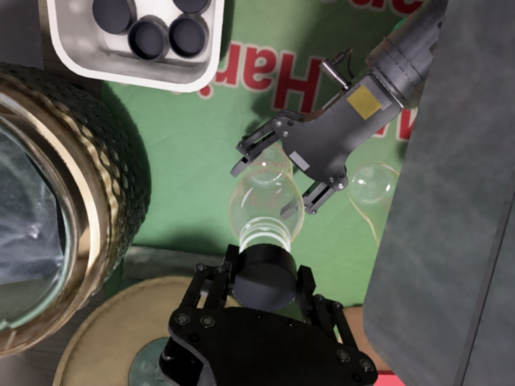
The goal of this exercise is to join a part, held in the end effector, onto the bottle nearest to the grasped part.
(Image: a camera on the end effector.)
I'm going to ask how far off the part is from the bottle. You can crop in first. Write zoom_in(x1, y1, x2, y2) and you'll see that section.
zoom_in(230, 220, 340, 330)
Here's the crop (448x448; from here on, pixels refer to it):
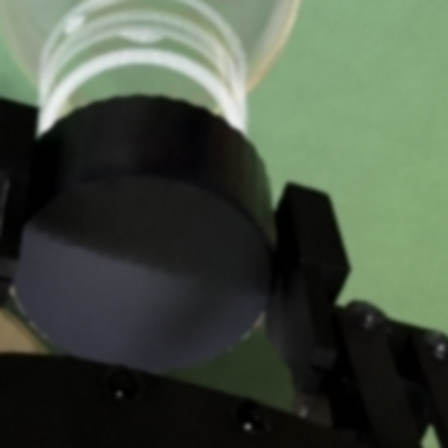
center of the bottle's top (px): (141, 143)
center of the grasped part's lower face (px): (144, 197)
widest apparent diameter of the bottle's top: 207 px
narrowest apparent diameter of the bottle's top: 175 px
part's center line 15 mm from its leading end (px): (141, 264)
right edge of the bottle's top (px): (246, 145)
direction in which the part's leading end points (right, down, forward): [0.06, -0.45, 0.89]
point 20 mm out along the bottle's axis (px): (140, 219)
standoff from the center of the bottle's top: 5.9 mm
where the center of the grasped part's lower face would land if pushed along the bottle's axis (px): (144, 175)

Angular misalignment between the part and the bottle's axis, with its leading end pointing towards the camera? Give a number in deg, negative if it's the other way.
+5

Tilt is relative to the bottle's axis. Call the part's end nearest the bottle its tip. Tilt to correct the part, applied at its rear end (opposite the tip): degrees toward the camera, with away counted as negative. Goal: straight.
5°

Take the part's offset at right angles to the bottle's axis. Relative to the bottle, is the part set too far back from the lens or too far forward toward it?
Too far back from the lens, 6.1 mm.

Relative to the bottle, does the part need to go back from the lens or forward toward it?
Forward toward the lens, 6.1 mm.

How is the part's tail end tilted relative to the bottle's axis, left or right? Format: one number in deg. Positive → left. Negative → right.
+1

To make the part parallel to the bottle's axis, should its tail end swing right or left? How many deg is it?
right, 1 degree
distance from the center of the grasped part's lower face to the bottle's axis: 6.1 mm
